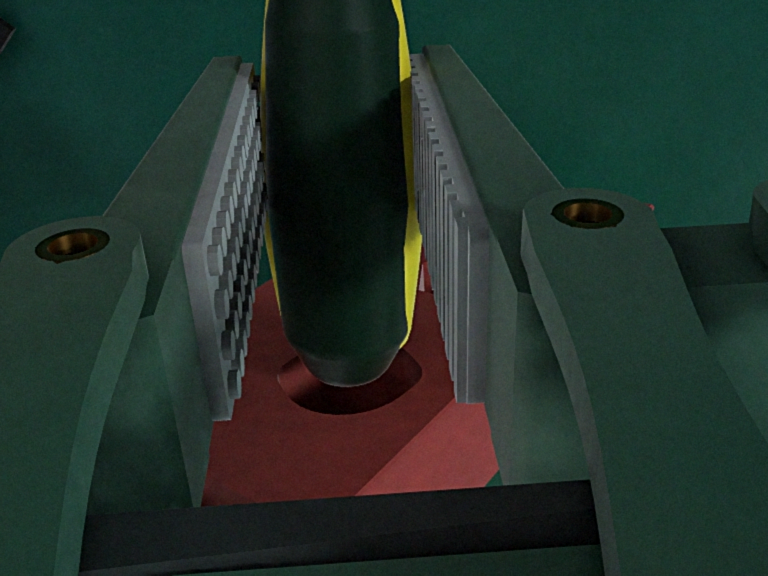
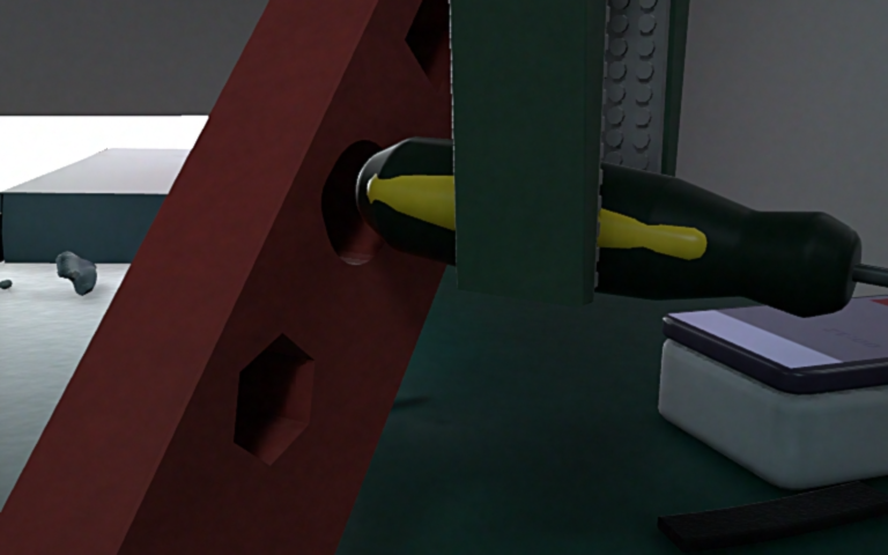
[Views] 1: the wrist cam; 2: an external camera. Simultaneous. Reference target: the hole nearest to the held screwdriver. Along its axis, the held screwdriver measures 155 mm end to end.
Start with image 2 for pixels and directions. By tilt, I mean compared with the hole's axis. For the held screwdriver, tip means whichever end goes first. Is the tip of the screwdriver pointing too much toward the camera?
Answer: No
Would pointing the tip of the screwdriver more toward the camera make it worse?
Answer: No
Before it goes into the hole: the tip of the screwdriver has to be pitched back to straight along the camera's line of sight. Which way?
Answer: Toward the lens
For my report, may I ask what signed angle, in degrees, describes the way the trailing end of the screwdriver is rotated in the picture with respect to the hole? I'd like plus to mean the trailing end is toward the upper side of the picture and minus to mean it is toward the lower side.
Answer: -3.2°
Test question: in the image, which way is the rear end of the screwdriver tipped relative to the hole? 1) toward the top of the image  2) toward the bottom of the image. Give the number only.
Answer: 2
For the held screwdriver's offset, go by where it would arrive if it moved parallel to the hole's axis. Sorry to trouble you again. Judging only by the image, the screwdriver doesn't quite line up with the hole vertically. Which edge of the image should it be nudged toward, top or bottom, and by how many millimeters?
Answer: Bottom, 3 mm
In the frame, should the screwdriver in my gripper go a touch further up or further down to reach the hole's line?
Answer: down
